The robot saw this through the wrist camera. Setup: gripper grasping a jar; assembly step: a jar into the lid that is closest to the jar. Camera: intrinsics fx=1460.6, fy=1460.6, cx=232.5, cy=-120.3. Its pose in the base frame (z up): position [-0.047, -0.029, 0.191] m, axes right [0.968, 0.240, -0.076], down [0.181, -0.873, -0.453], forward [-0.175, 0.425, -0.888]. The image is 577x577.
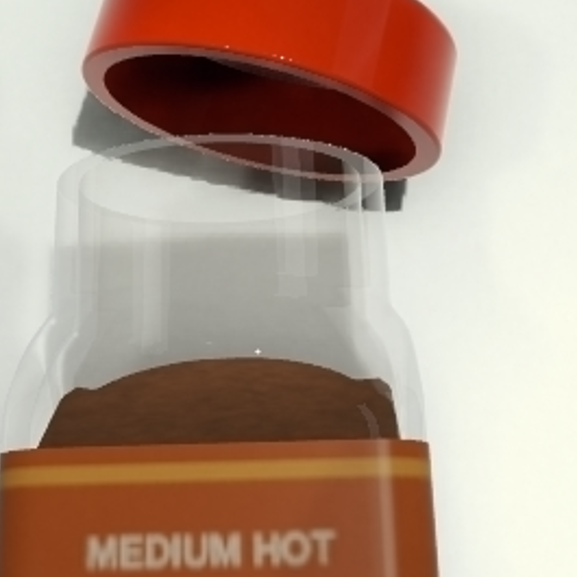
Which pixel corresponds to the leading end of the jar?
(219, 183)

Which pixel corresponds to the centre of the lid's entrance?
(257, 117)

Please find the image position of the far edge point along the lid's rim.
(246, 157)

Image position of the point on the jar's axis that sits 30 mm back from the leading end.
(223, 457)

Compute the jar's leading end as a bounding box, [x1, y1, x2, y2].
[57, 133, 382, 223]

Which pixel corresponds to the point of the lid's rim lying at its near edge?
(271, 67)

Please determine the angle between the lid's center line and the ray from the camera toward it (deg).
73.7 degrees

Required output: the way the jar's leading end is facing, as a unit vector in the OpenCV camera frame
[-0.02, -0.89, 0.46]

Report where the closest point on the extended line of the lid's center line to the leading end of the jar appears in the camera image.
(240, 188)

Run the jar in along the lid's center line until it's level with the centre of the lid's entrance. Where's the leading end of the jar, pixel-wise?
(237, 111)

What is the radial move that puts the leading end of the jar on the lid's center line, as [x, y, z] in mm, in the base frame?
[2.4, 0.0, -0.5]

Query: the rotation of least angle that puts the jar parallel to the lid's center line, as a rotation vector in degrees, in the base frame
[0, 0, -15]

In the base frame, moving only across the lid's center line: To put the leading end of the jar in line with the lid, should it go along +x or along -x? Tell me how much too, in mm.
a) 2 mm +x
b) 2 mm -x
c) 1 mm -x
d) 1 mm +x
a

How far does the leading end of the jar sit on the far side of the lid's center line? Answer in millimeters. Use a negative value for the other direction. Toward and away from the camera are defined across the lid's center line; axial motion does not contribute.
0

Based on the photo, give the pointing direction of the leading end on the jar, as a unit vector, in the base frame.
[-0.26, 0.97, -0.01]

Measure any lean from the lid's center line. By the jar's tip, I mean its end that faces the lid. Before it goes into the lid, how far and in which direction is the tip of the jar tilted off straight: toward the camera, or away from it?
2.6° away from the camera

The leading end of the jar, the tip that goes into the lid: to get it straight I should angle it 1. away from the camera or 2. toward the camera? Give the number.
2

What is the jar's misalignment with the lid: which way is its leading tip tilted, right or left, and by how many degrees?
Left, 14.8 degrees

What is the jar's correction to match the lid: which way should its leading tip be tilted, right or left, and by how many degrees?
Right, 14.8 degrees
